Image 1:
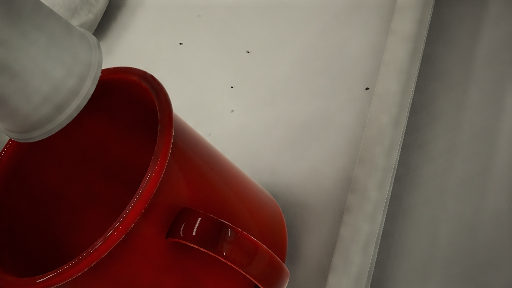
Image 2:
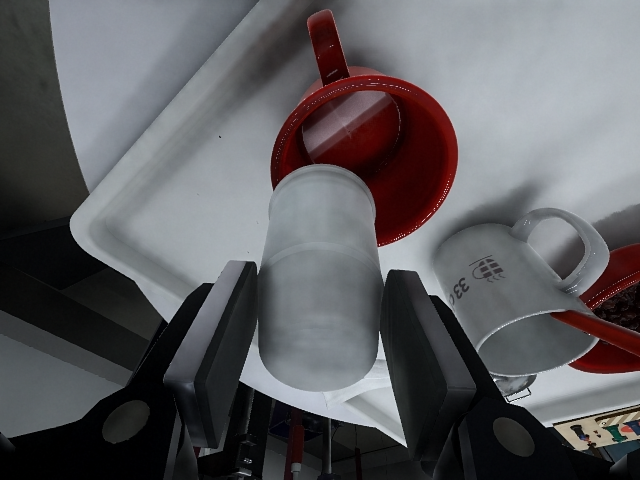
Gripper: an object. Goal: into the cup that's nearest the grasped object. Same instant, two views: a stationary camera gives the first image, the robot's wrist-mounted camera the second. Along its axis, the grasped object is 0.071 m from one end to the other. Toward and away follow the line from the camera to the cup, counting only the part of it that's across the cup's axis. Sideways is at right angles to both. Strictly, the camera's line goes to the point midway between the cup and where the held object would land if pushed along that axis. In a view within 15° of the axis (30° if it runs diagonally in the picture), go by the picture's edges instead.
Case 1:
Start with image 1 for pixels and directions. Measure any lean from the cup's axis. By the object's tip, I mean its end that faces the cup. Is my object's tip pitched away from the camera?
Yes.
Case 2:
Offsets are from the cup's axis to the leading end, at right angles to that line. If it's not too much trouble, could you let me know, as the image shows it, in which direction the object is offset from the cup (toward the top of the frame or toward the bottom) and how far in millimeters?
Toward the top of the frame, 20.5 mm
